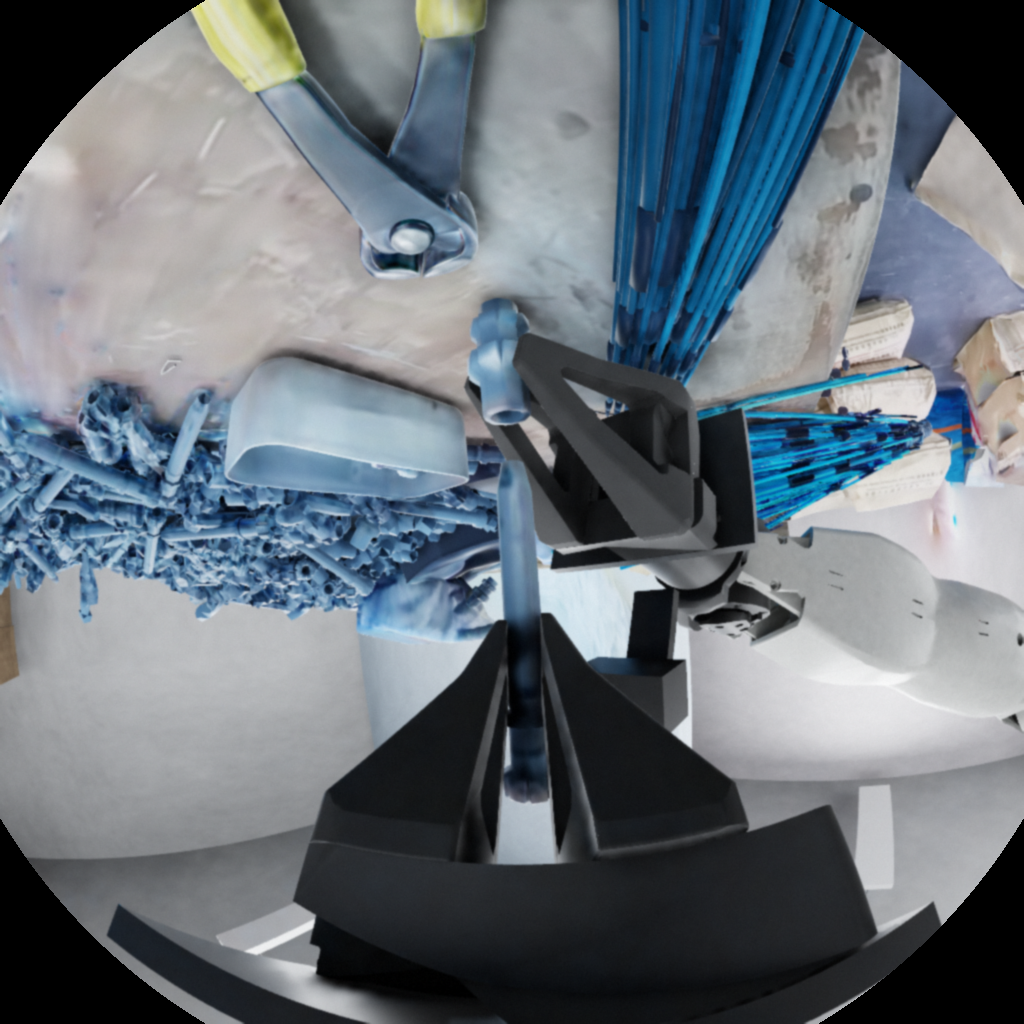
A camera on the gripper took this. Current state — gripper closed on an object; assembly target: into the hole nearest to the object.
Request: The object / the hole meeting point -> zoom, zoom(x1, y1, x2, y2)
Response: zoom(410, 380, 640, 610)
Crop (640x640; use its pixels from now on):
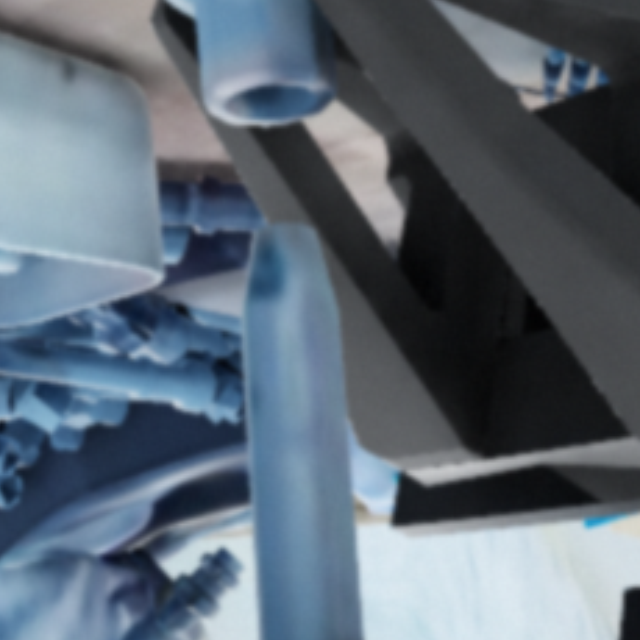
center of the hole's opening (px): (271, 102)
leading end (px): (283, 233)
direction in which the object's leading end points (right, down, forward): [-0.07, -0.97, 0.21]
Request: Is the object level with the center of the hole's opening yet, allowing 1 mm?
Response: no
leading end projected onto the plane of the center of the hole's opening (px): (270, 101)
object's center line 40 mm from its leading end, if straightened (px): (319, 606)
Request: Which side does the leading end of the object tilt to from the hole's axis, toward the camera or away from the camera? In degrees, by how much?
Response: away, 4°
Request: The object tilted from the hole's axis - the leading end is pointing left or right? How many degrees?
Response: right, 1°
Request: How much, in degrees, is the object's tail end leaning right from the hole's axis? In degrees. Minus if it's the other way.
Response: -1
